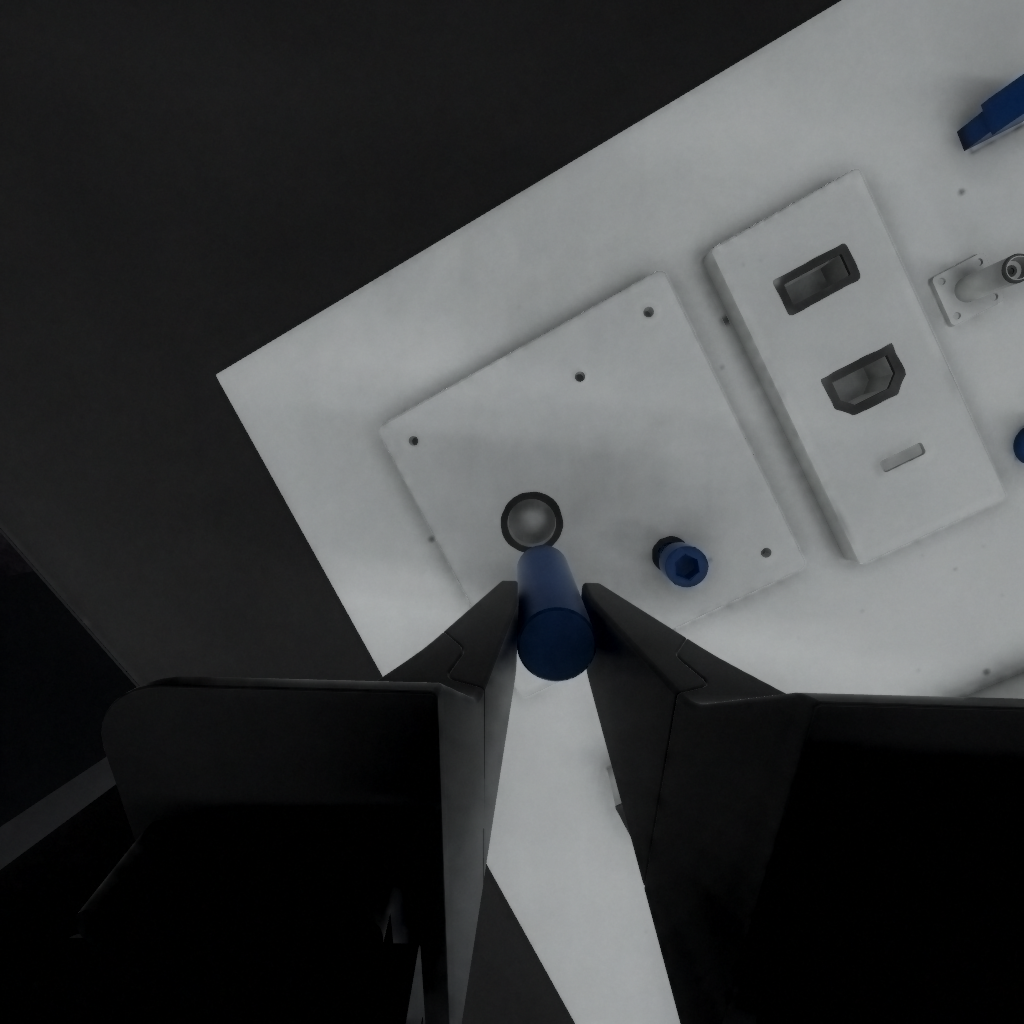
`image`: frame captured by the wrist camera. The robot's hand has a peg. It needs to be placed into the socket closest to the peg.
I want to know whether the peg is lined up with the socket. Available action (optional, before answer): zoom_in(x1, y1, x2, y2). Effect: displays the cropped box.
zoom_in(410, 450, 660, 700)
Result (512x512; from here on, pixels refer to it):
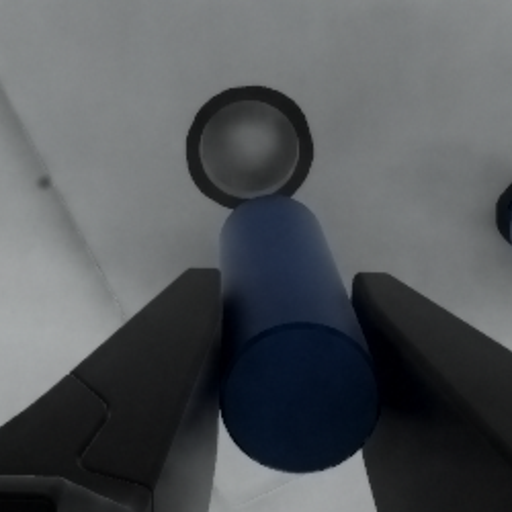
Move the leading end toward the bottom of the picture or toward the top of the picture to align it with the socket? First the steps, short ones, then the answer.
Leading end at (271, 245), socket at (249, 150)
Gap along the axis ≈ 18.6 mm
Pushed straight in, it lands at (271, 220)
Its miss has a component of 70.5 px toward the bottom of the picture
Scale that way ≈ 5.75 px/mm
Offset = 70.5 / 5.75 = 12.3 mm
Final answer: up
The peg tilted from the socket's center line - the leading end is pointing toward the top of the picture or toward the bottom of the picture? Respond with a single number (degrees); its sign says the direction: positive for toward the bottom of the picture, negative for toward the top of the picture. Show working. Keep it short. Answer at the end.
Leading end at (271, 245)
30 mm back along its center line: (286, 321)
If it were straight, that would be at (271, 301)
The difference has a component of 19.2 px toward the bottom of the picture
At about 8.15 px/mm, that's 19.2 / 8.15 = 2.4 mm
Its rear end leans asin(2.4 / 30) = 5° that way, so its leading end points toward the top of the picture
Final answer: -5
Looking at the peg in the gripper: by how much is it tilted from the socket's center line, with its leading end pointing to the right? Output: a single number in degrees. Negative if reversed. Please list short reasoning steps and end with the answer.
Leading end at (271, 245)
30 mm back along its center line: (286, 321)
If it were straight, that would be at (271, 301)
The difference has a component of 14.3 px to the right
At about 8.38 px/mm, that's 14.3 / 8.38 = 1.7 mm
Its rear end leans asin(1.7 / 30) = 3° that way, so its leading end points to the left
Final answer: -3
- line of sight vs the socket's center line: 7°
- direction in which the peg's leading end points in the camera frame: [0.01, -0.18, 0.98]
